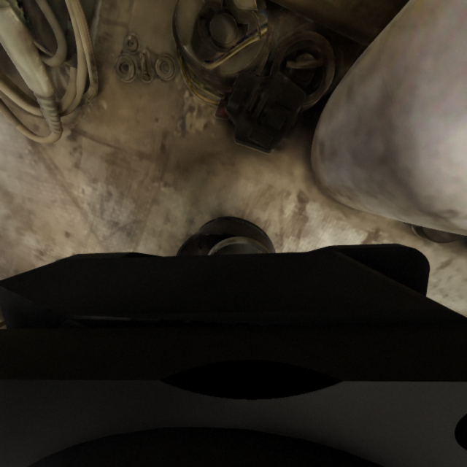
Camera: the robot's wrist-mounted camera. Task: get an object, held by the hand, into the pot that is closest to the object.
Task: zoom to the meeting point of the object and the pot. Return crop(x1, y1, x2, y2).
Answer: crop(160, 70, 420, 330)
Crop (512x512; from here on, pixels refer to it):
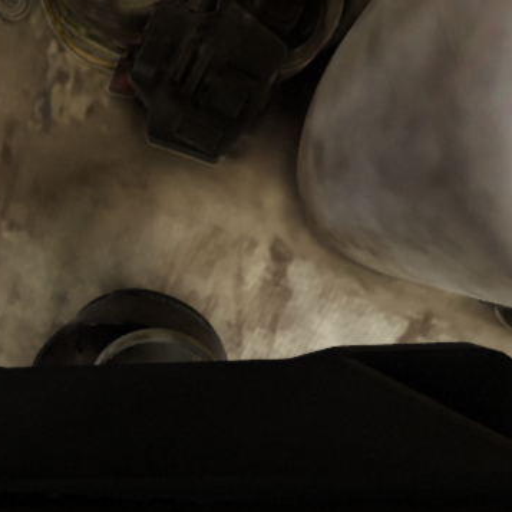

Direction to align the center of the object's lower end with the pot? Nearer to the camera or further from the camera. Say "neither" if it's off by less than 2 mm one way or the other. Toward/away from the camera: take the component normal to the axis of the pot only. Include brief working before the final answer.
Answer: Leading end at (155, 389), pot at (121, 420)
Gap along the axis ≈ 4.6 mm
Pushed straight in, it lands at (155, 383)
Its miss has a component of 40.4 px nearer to the camera
Scale that way ≈ 2.67 px/mm
Offset = 40.4 / 2.67 = 15.1 mm
=> further

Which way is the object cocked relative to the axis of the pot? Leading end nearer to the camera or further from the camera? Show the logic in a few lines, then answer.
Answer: Leading end at (155, 389)
10 mm back along its center line: (154, 408)
If it were straight, that would be at (155, 403)
The difference has a component of 5.1 px further from the camera
At about 3.06 px/mm, that's 5.1 / 3.06 = 1.7 mm
Its back end leans asin(1.7 / 10) = 10° that way, so its leading end points nearer to the camera
=> nearer

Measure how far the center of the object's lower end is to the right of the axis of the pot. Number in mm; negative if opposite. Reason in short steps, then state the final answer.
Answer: Leading end at (155, 389), pot at (121, 420)
Gap along the axis ≈ 4.6 mm
Pushed straight in, it lands at (155, 383)
Its miss has a component of 29.5 px to the right
Scale that way ≈ 2.91 px/mm
Offset = 29.5 / 2.91 = 10.1 mm
=> 10.1

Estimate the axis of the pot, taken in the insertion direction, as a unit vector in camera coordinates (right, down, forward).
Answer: [0.04, -0.24, 0.97]

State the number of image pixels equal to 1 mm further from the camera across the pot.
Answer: 2.6

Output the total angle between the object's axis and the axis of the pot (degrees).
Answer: 10
